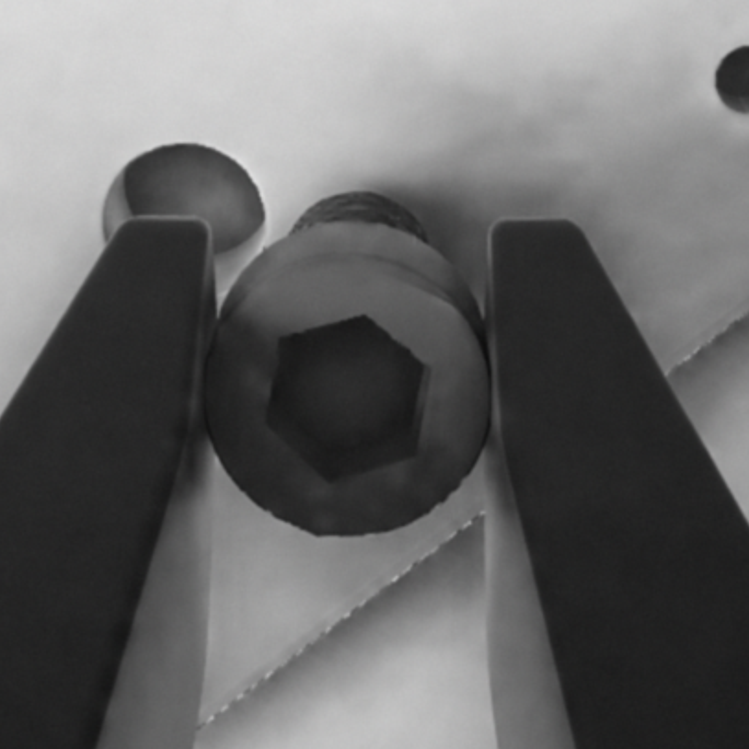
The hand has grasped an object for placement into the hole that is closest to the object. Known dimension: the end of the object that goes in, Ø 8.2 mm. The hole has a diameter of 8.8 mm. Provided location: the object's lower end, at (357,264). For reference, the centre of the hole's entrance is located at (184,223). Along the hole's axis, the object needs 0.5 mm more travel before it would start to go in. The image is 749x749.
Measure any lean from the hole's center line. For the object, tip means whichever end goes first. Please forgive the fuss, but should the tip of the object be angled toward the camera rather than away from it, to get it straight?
Yes
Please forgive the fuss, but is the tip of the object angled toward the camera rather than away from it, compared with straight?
No
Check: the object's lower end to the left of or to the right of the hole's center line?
right
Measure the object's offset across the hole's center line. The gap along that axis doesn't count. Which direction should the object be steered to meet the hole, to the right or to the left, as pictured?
It should be steered to the left.
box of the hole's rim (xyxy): [104, 144, 264, 300]
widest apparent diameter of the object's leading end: 152 px
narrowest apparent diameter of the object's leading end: 147 px
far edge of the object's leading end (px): (340,336)
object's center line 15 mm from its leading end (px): (352,328)
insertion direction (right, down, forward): [0.05, -0.16, 0.99]
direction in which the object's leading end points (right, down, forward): [0.04, -0.10, 0.99]
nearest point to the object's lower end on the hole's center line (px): (183,225)
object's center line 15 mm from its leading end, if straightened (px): (348,346)
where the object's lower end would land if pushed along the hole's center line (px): (357,261)
